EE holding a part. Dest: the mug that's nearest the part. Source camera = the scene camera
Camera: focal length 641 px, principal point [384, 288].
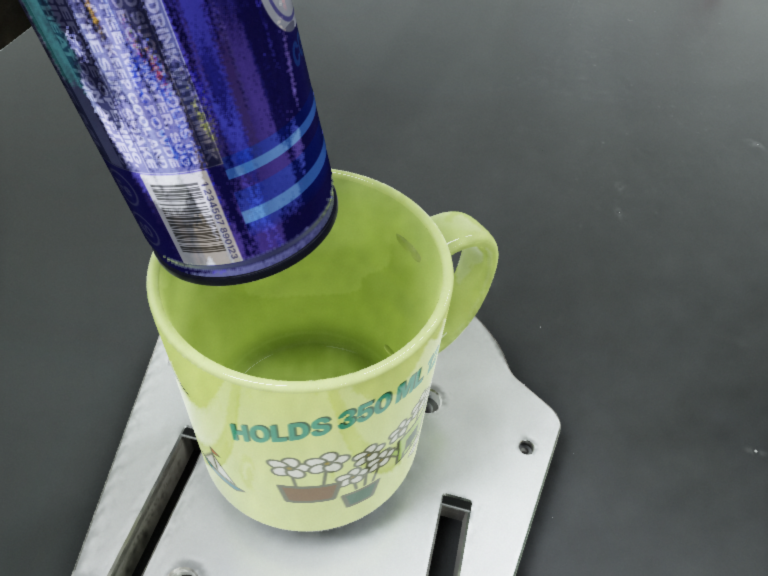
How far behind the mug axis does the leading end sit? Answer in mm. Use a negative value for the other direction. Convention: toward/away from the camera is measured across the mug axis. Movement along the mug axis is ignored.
8
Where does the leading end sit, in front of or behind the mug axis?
Behind
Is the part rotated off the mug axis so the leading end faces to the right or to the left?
Right
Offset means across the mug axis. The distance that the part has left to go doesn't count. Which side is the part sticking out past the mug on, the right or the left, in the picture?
left
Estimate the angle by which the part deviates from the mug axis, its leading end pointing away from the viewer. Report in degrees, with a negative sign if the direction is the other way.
-4.9
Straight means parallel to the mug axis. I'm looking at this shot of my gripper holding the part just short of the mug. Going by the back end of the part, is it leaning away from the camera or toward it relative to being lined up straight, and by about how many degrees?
Away from the camera, 4.9°
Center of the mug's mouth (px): [303, 260]
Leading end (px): [246, 219]
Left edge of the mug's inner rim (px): [156, 273]
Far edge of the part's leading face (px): [245, 167]
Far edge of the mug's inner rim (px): [292, 171]
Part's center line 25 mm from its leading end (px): [217, 142]
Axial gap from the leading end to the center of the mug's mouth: 10 mm
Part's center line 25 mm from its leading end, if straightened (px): [236, 145]
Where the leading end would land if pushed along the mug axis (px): [249, 244]
